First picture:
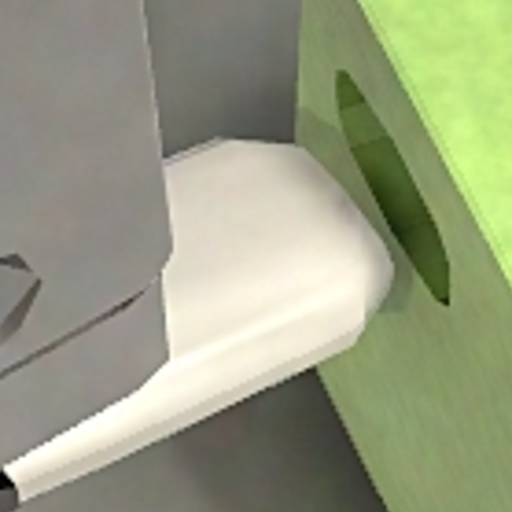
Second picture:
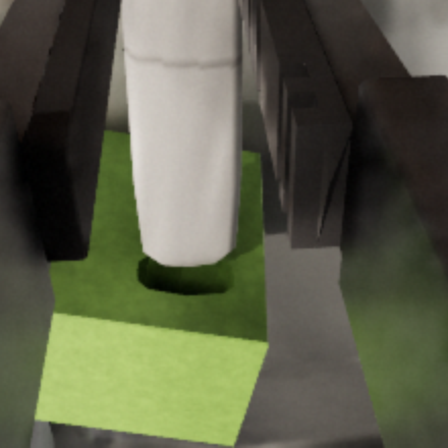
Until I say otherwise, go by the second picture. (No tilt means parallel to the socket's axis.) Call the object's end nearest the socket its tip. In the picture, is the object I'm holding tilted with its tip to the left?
No

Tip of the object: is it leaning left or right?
Right.

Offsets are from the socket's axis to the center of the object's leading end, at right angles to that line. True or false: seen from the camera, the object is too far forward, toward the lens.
False

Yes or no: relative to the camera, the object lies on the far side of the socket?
Yes

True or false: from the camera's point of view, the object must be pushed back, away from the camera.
False

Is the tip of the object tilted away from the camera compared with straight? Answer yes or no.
yes

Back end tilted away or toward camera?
toward
